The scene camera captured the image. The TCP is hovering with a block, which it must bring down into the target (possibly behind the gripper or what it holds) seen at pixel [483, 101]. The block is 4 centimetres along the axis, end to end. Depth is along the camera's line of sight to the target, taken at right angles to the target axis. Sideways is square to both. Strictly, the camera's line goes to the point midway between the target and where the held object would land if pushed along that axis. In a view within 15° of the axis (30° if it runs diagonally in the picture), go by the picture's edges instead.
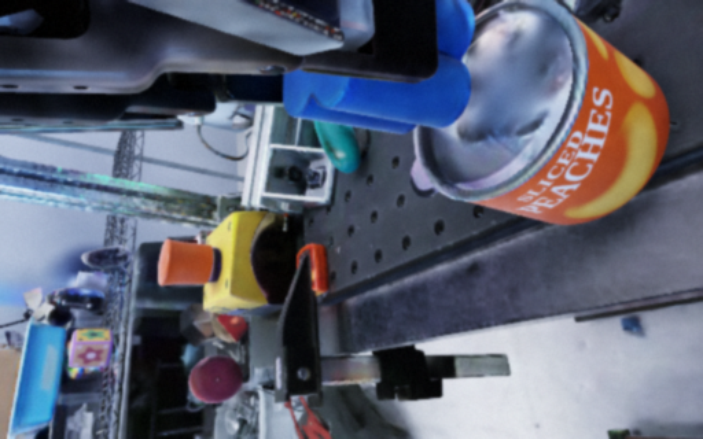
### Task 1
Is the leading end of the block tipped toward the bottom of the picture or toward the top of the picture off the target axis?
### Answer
Up
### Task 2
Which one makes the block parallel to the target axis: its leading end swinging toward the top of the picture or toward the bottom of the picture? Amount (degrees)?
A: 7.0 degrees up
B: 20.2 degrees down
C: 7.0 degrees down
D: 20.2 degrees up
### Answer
C
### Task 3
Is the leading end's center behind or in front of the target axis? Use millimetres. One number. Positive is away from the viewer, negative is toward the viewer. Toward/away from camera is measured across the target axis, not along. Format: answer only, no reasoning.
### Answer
9
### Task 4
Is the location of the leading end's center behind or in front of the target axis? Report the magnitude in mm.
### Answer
Behind, 9 mm
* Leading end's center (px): (426, 71)
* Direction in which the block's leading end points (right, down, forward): [0.82, 0.00, 0.57]
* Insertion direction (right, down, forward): [0.81, 0.14, 0.56]
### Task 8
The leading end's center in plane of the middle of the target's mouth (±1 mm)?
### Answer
No
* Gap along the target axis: 19 mm
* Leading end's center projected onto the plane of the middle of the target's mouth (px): (467, 90)
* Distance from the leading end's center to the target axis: 9 mm
